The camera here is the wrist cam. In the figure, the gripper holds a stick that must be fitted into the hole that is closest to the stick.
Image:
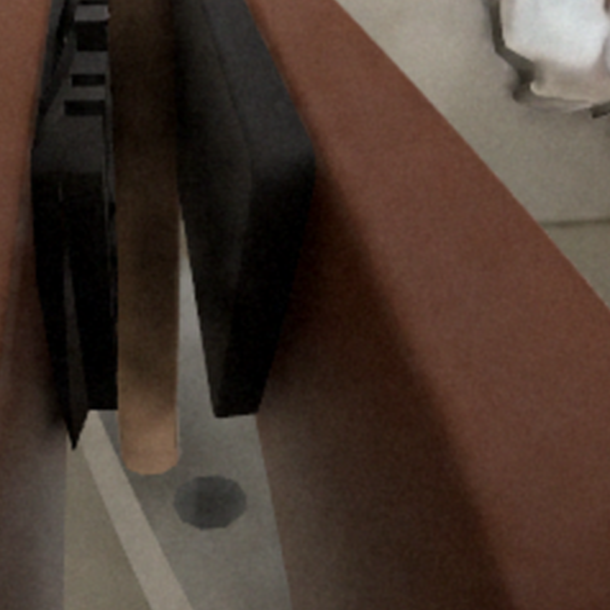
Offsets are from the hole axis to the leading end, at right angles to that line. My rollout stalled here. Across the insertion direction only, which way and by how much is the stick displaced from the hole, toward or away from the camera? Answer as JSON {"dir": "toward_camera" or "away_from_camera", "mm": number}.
{"dir": "away_from_camera", "mm": 3.2}

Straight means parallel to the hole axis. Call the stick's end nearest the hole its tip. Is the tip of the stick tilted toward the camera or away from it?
toward

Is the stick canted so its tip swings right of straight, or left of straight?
Right

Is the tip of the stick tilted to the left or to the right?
The tip is tilted to the right.

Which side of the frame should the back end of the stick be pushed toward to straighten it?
Right

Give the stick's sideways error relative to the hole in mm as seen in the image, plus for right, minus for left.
-7.7 mm

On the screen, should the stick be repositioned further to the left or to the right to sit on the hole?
It should be repositioned further to the right.
